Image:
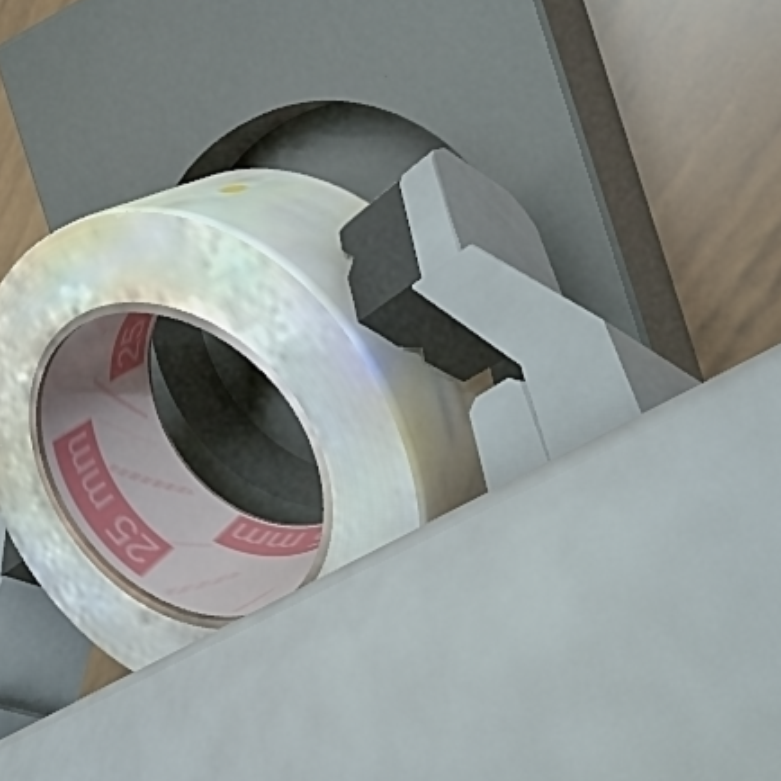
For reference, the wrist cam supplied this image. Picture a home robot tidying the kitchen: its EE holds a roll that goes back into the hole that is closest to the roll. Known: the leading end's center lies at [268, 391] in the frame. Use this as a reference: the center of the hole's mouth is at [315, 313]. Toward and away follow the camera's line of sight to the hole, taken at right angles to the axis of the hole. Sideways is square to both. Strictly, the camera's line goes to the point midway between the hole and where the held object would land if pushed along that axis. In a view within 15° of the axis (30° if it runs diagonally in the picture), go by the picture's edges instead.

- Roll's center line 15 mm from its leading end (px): [216, 429]
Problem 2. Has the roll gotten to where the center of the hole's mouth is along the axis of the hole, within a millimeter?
No
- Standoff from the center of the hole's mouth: 21.6 mm
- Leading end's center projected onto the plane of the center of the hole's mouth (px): [326, 357]
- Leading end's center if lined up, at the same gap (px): [256, 341]
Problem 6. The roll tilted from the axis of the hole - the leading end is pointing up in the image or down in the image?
Up
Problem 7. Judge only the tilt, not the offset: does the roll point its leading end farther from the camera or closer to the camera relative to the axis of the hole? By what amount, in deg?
4° closer
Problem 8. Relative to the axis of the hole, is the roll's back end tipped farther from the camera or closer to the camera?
Farther
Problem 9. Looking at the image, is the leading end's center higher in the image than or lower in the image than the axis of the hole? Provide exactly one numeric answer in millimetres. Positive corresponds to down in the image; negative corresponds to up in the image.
7.4
